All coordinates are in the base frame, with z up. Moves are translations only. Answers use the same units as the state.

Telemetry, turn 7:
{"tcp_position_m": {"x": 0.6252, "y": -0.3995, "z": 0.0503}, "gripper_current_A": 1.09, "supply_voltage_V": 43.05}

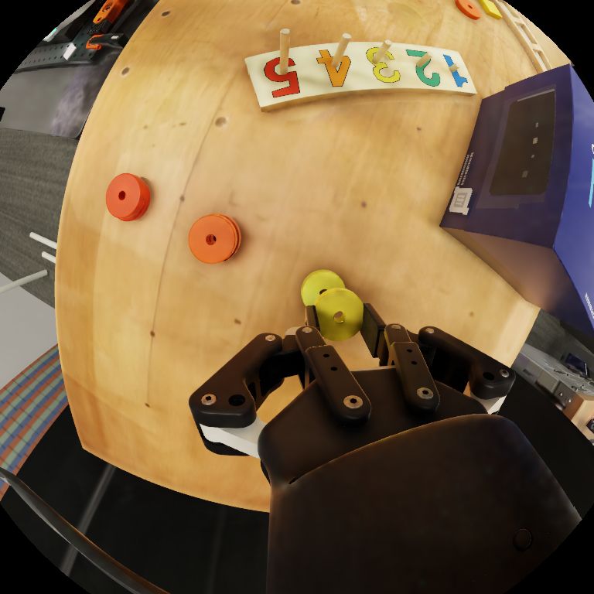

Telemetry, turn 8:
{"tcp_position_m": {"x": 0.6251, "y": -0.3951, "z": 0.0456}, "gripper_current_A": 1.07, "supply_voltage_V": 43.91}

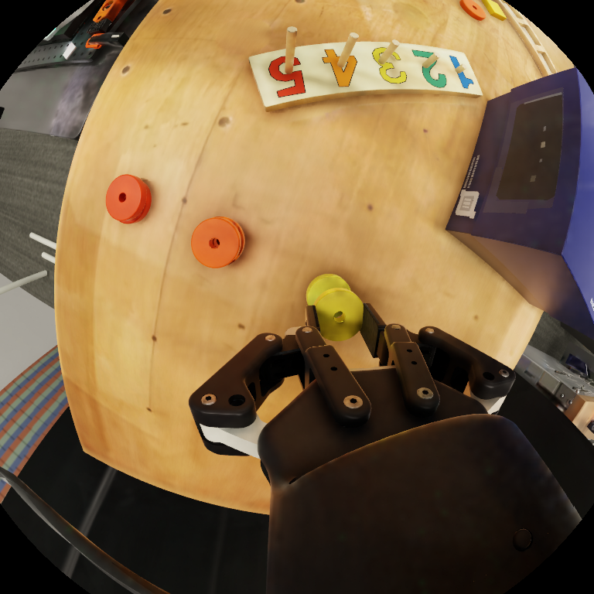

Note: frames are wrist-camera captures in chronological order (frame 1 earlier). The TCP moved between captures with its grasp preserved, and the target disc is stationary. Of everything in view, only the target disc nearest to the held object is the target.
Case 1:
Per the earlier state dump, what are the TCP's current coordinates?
{"x": 0.6251, "y": -0.3951, "z": 0.0456}

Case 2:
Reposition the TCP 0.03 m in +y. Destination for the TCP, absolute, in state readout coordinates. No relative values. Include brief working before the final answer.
Now at {"x": 0.6251, "y": -0.3951, "z": 0.0456}
Move by {"x": 0.0000, "y": 0.0300, "z": 0.0000}
x: 0.6251 + 0.0000 = 0.6251
y: -0.3951 + 0.0300 = -0.3651
z: 0.0456 + 0.0000 = 0.0456
Answer: {"x": 0.6251, "y": -0.3651, "z": 0.0456}
